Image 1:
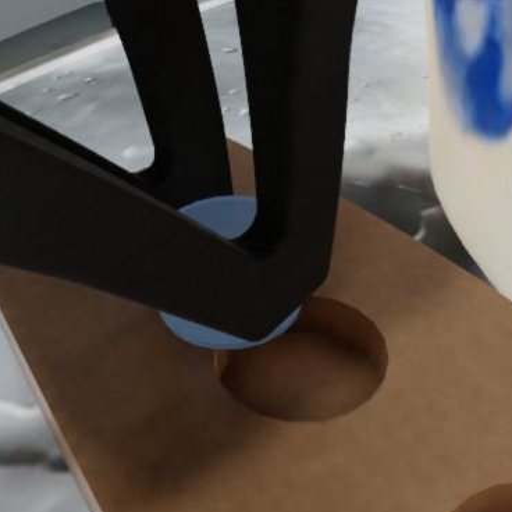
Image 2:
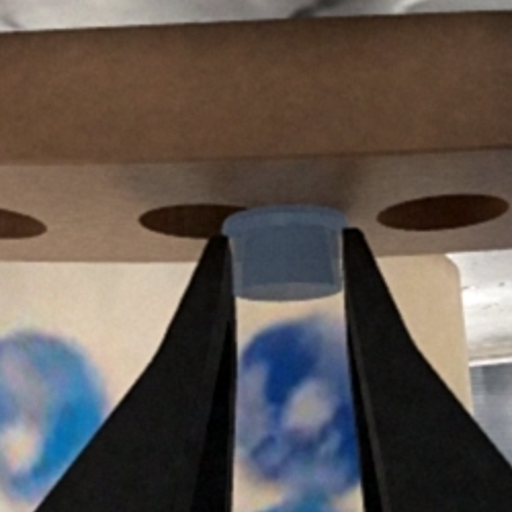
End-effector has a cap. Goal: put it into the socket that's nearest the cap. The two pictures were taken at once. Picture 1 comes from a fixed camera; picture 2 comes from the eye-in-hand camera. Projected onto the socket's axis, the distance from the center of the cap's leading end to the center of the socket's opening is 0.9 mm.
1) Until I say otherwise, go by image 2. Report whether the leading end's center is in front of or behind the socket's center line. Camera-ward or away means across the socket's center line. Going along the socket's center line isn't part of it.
in front

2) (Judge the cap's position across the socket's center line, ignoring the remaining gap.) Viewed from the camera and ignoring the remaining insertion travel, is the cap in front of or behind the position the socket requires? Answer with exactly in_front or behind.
in_front

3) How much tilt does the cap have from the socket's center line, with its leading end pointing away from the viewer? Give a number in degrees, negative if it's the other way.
0

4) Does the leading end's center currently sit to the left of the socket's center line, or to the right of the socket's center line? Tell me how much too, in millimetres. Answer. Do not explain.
right, 14.5 mm

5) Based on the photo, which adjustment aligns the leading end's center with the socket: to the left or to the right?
left

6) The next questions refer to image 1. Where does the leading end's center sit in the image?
(231, 300)

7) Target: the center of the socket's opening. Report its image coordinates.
(301, 351)

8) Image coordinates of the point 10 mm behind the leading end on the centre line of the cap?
(226, 246)

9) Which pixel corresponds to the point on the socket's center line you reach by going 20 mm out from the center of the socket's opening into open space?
(304, 229)

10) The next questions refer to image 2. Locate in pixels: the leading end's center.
(285, 222)

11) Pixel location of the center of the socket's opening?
(205, 222)

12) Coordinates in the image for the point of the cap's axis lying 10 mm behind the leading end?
(287, 276)

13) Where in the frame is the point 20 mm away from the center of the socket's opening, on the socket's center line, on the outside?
(204, 329)

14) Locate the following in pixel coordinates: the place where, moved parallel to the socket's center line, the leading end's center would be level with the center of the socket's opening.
(285, 217)

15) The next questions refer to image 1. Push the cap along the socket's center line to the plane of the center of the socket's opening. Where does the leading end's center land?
(231, 304)
